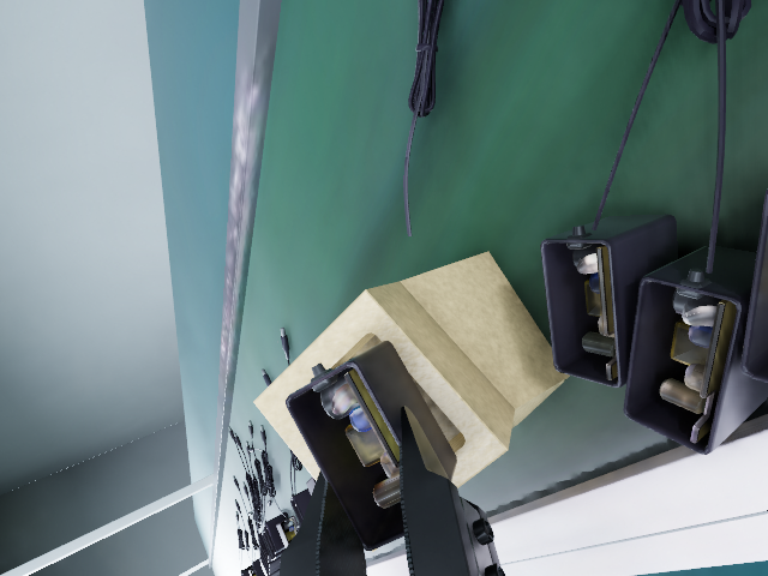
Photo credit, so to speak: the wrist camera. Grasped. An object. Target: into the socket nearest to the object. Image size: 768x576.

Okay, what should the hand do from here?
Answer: Tilt the object's tail end 3 degrees left and 2 degrees toward the bottom of the picture, pivoting on its leading end. Turn it 12 degrees counterclockwise, as seen from its tail end. Move the object 1.4 mm left and 1.7 mm toward the top of the picture. Then guide it straight in.

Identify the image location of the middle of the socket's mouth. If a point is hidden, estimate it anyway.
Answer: (391, 408)

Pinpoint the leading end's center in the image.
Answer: (394, 414)

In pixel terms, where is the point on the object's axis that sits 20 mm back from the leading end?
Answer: (378, 433)

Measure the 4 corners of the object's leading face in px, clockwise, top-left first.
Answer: (331, 370), (390, 337), (460, 461), (398, 491)

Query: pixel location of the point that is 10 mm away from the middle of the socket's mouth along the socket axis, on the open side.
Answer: (382, 417)

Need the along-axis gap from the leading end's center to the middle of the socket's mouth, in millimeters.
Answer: 1.3

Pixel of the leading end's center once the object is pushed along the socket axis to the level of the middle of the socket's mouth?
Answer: (395, 413)
